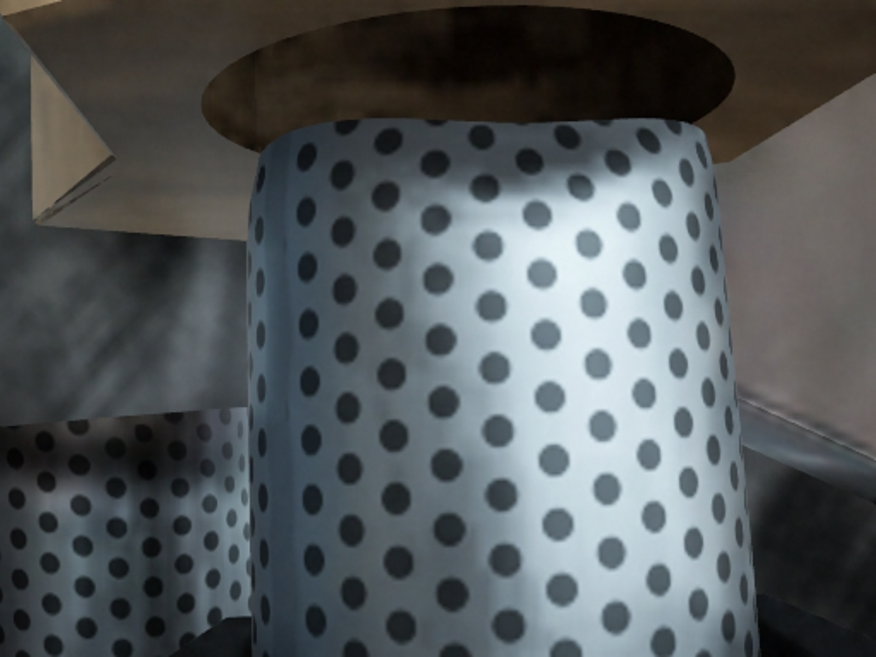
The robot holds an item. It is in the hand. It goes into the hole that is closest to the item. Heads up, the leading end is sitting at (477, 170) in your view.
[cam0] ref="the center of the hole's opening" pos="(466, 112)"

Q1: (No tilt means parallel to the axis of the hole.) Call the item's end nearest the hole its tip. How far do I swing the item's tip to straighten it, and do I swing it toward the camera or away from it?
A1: 2°, toward the camera
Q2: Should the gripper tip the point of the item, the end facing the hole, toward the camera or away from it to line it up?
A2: Toward the camera
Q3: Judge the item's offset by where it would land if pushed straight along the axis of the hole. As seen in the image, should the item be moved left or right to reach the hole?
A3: Left
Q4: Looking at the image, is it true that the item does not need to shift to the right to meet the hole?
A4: Yes
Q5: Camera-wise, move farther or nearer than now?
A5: Nearer
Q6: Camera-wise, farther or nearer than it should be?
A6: Farther
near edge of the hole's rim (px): (459, 6)
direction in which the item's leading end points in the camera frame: [-0.05, -0.99, 0.11]
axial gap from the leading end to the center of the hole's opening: 4.6 mm
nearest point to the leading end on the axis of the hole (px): (468, 155)
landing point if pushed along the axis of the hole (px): (475, 130)
